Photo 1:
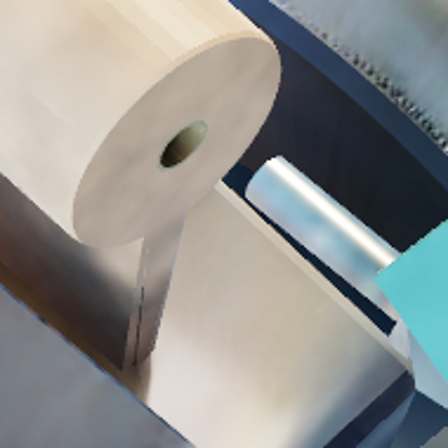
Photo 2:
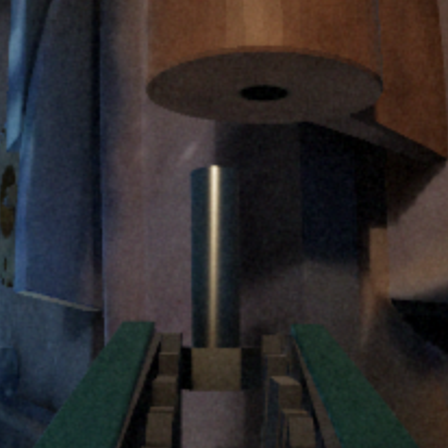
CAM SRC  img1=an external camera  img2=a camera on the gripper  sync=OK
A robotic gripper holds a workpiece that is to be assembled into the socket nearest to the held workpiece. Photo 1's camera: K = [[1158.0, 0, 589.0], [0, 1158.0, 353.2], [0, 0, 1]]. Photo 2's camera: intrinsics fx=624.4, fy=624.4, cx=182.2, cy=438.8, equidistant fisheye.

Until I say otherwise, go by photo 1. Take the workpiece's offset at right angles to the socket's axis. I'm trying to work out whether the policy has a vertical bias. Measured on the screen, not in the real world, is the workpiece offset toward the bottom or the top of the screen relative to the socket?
Top
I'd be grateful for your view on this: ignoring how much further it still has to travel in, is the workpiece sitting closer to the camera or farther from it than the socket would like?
closer
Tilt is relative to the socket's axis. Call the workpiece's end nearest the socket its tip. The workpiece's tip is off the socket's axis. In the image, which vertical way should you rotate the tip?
Up
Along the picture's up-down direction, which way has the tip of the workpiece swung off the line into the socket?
Downward
